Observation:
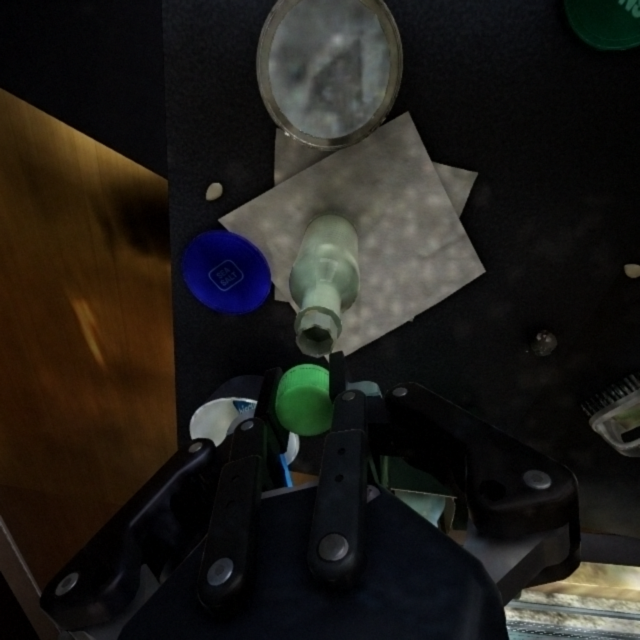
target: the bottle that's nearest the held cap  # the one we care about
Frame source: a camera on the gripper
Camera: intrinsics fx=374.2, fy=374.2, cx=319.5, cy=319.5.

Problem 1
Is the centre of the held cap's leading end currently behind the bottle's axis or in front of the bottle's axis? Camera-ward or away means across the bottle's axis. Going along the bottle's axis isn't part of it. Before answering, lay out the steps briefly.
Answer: Leading end at x=308, y=390, bottle at x=315, y=341
Gap along the axis ≈ 33.8 mm
Pushed straight on, it lands at x=315, y=345
Its miss has a component of 4.2 px away from the viewer
Scale that way ≈ 1.58 px/mm
Offset = 4.2 / 1.58 = 2.7 mm
Final answer: behind
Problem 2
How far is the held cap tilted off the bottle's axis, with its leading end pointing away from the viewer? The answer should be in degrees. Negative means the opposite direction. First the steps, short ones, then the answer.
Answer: Leading end at x=308, y=390
10 mm back along its center line: x=307, y=403
If it were straight, that would be at x=305, y=406
The difference has a component of 3.3 px toward the viewer
At about 1.75 px/mm, that's 3.3 / 1.75 = 1.9 mm
Its back end leans asin(1.9 / 10) = 11° that way, so its leading end points away from the viewer
Final answer: 11
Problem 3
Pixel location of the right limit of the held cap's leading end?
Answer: x=337, y=394
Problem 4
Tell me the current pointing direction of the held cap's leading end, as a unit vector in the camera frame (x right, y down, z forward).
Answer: [-0.01, -0.37, 0.93]
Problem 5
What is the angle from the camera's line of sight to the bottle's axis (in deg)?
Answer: 35 deg
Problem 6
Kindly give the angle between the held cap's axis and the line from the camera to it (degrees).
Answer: 32 deg
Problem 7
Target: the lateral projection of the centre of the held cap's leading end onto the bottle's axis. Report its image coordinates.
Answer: x=308, y=385
